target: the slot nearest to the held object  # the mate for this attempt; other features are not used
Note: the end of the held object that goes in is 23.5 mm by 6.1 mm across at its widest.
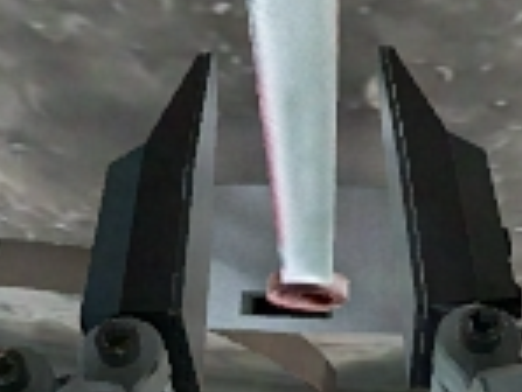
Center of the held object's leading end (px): (308, 300)
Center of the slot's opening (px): (285, 305)
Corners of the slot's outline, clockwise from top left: (247, 293), (325, 295), (324, 317), (246, 314)
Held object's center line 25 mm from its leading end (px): (306, 276)
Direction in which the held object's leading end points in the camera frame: [0.05, 0.59, 0.81]
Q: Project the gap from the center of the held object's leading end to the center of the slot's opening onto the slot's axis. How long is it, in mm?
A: Can't tell exactly when looking along the axis: about 0 to 20 mm. A look from the side would help.
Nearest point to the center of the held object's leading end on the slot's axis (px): (284, 304)
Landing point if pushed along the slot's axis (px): (309, 301)
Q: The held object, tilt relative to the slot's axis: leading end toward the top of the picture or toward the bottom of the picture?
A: Down
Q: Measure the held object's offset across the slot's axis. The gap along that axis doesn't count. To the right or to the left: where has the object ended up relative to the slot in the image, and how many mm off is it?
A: To the right, 7.2 mm
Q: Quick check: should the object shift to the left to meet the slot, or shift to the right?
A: It should shift to the left.
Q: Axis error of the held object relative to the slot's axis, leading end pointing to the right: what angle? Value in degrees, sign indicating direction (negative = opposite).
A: -2
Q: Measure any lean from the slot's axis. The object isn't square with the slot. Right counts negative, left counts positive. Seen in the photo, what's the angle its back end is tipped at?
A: -2°
